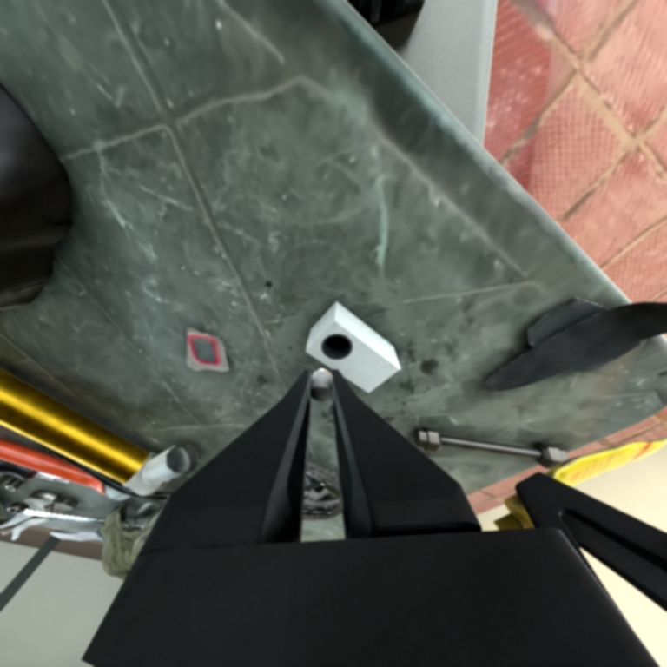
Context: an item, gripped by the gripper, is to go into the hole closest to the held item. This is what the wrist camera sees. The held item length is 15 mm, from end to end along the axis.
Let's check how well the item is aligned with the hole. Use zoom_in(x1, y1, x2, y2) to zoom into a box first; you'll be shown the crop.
zoom_in(270, 300, 370, 400)
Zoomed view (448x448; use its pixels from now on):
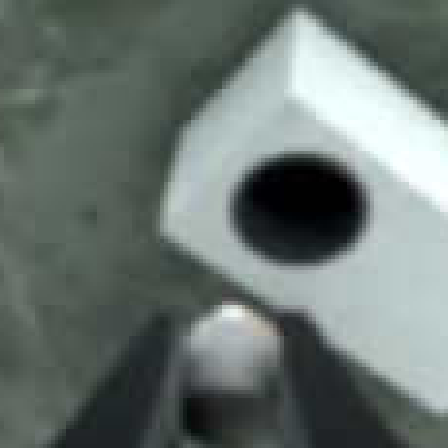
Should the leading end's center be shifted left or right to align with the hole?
Right
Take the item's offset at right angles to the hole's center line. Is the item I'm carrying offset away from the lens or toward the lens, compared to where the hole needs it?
It's offset away from the lens.
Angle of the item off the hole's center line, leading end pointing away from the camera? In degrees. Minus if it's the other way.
-1
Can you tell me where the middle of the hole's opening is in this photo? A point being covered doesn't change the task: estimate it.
(299, 211)
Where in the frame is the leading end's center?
(234, 330)
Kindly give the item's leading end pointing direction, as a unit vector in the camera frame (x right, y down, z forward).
[0.04, -0.54, 0.84]
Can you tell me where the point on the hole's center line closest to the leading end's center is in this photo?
(295, 287)
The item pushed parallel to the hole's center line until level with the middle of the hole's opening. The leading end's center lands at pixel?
(244, 251)
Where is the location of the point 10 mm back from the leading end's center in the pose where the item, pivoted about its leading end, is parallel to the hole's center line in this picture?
(226, 387)
